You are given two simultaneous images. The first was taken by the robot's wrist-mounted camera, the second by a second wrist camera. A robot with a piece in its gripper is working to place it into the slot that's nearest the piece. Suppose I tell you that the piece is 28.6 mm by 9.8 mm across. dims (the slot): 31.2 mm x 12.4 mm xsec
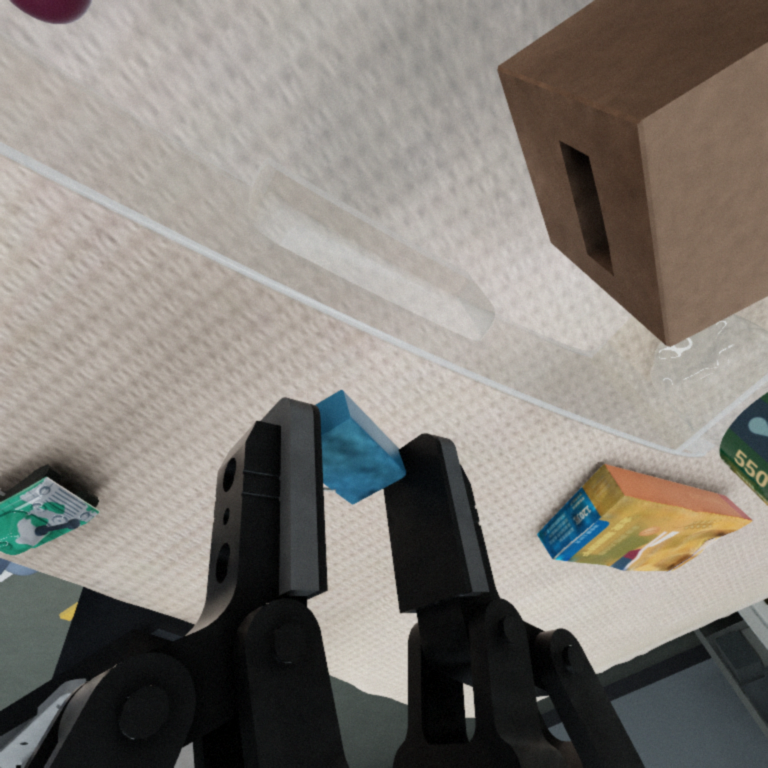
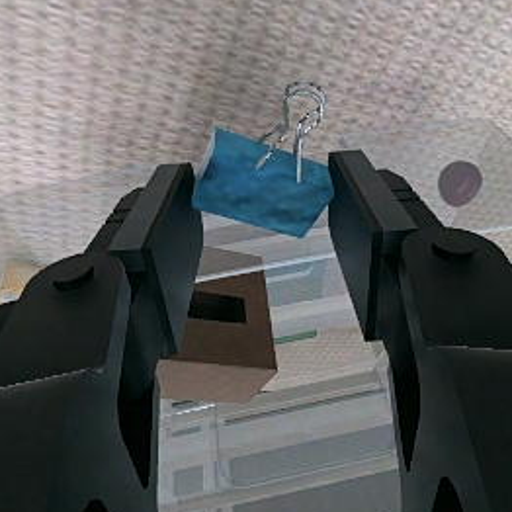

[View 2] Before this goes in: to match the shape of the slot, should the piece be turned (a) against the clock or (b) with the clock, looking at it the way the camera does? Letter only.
a
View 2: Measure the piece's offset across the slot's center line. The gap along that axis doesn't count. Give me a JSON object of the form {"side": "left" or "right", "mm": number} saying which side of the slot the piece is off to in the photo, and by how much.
{"side": "left", "mm": 3.5}
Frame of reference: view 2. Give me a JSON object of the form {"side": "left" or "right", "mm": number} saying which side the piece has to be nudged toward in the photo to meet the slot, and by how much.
{"side": "right", "mm": 3.5}
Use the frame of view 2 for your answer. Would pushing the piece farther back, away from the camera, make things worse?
No
